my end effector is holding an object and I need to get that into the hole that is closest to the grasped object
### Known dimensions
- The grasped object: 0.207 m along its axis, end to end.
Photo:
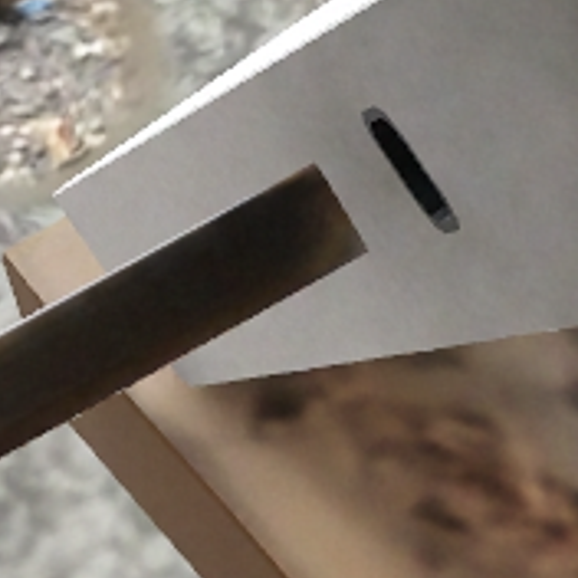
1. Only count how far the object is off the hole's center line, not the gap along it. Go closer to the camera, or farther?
Farther.
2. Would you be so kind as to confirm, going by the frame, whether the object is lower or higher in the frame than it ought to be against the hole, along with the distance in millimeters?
Higher, 1 mm
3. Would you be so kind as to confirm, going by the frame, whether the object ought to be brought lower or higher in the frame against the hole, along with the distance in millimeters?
Lower, 1 mm
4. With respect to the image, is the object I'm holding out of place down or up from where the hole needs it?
up
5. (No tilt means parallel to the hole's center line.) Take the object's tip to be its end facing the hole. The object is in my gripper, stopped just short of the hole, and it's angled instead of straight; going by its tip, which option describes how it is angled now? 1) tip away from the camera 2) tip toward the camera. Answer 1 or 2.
1
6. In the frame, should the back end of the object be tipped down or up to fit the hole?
down
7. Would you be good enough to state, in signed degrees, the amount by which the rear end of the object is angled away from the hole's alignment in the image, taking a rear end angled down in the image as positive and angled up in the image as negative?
-7°
